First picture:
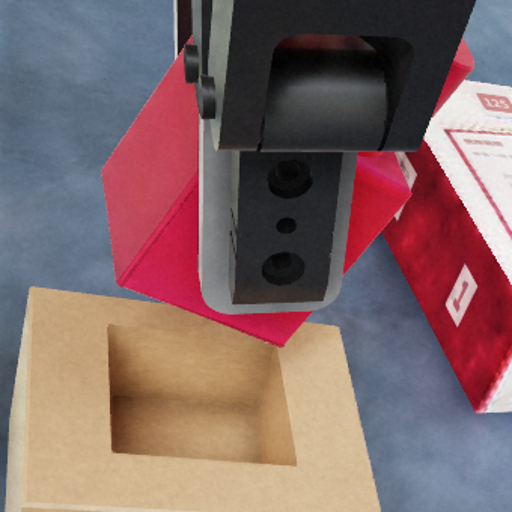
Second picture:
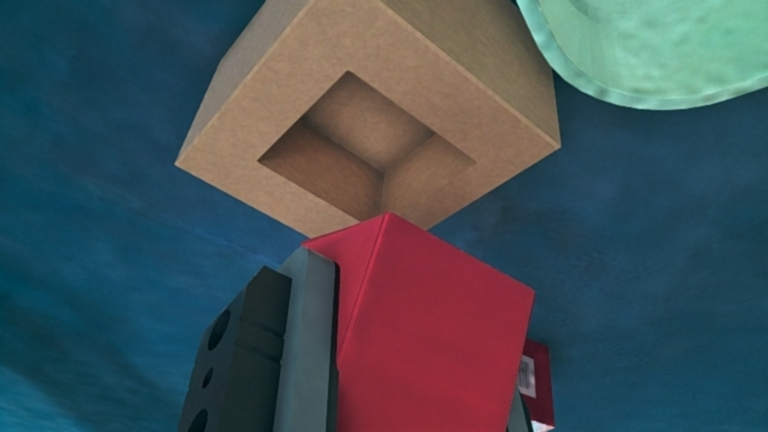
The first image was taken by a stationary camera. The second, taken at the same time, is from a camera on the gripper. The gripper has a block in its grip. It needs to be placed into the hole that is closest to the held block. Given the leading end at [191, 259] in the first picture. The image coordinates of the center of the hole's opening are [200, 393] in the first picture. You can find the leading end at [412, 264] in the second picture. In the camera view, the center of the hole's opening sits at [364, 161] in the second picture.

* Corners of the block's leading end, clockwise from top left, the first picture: [100, 168], [253, 236], [283, 349], [116, 286]
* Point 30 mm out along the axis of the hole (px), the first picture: [238, 268]
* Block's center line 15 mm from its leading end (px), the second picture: [388, 343]
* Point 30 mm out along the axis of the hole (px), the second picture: [343, 286]
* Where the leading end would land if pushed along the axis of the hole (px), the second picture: [419, 173]
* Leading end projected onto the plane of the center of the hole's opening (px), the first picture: [167, 352]
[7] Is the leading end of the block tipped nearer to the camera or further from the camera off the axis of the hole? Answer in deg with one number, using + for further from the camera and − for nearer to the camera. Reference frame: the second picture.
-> -16.6
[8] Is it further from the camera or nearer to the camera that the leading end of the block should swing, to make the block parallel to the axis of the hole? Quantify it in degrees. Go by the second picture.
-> 16.6° further
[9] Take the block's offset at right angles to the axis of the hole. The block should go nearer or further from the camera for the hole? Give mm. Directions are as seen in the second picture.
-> Nearer, 1.4 mm.
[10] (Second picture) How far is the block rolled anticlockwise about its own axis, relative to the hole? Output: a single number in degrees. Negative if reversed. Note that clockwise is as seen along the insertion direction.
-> 3.2
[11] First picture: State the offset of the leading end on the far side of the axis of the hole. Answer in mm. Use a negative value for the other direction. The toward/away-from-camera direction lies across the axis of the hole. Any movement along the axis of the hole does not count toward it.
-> 8.7
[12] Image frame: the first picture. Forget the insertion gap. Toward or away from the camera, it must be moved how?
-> Toward the camera
